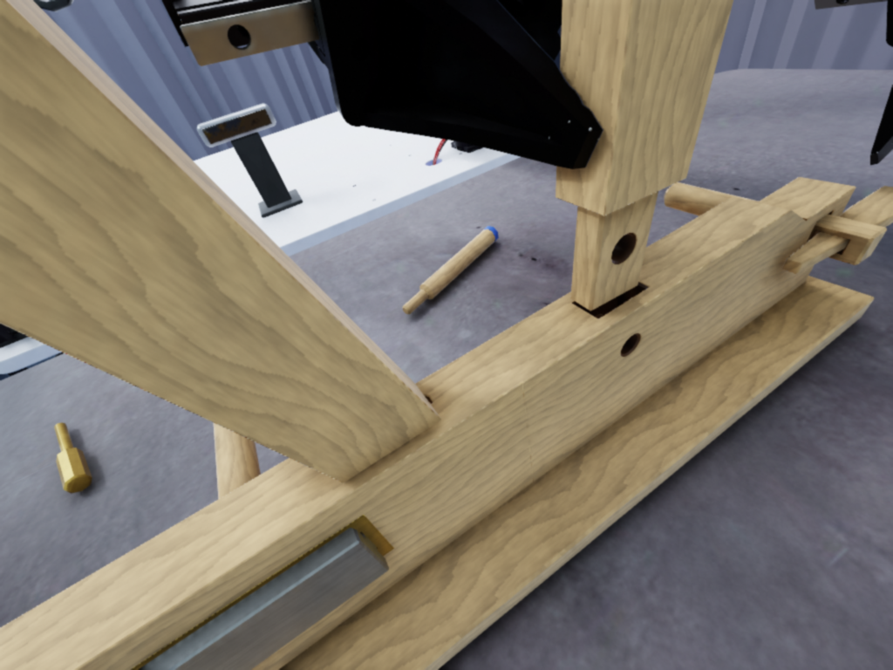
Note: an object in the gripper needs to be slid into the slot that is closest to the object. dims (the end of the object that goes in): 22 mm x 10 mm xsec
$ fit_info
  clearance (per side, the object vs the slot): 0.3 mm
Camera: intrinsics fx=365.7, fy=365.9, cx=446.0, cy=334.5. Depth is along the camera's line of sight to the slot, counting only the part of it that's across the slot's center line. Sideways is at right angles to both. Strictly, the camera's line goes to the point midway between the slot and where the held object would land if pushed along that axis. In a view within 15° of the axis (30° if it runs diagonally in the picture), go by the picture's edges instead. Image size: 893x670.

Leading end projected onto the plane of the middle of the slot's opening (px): (603, 298)
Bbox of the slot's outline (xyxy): [573, 274, 648, 317]
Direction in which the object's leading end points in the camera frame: [0.16, 0.73, 0.66]
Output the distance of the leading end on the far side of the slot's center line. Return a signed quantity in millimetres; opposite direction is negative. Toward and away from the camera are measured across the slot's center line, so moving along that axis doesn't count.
-2.3
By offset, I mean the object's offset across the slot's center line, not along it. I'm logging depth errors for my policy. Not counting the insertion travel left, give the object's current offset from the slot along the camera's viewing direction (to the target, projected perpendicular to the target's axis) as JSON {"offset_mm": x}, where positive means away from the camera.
{"offset_mm": -2.3}
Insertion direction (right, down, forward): [0.21, 0.72, 0.66]
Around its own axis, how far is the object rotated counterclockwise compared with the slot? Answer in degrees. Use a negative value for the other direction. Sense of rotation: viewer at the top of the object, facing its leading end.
-1
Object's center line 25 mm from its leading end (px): (613, 225)
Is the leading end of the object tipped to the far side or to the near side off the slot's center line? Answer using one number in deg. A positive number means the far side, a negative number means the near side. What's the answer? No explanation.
-1
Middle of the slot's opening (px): (610, 294)
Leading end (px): (603, 293)
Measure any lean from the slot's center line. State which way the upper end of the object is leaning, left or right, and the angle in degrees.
Right, 2 degrees
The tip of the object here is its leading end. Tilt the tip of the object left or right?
Right
